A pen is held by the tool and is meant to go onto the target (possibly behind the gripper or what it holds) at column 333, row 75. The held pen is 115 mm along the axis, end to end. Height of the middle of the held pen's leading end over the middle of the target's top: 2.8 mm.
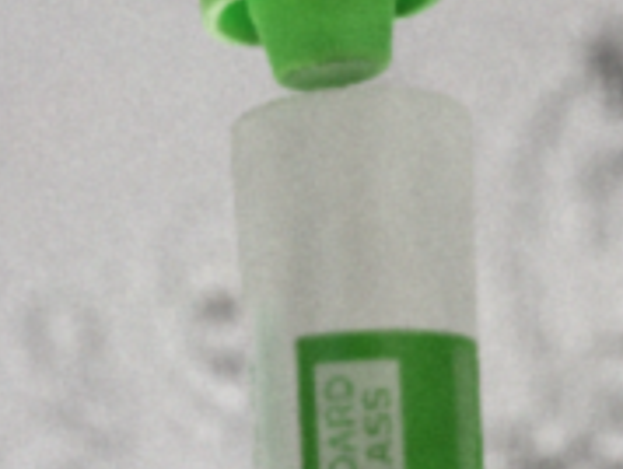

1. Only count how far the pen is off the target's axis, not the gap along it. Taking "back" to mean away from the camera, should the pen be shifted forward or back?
forward

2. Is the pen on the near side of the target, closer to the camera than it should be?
No

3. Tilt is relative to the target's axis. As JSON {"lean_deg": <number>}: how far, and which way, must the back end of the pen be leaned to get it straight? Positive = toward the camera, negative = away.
{"lean_deg": -2}

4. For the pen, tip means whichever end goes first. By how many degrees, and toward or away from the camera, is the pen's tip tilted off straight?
2 degrees, away from the camera.

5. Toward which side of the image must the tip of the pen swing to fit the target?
Left

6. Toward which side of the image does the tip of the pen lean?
Right
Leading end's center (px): (348, 118)
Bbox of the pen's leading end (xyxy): [229, 82, 471, 151]
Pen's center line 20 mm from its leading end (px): (361, 374)
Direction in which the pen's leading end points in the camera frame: [-0.02, -0.99, 0.15]
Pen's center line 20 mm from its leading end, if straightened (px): (384, 373)
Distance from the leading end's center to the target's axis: 2.8 mm
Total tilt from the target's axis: 5 deg
